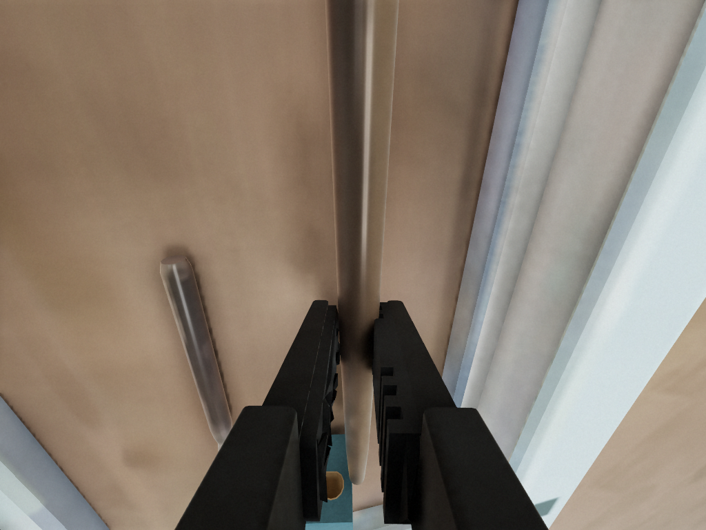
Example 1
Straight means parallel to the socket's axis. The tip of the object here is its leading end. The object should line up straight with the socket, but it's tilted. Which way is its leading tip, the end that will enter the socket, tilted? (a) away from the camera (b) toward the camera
a

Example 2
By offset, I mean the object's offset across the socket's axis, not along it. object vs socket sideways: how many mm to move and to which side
10 mm, left
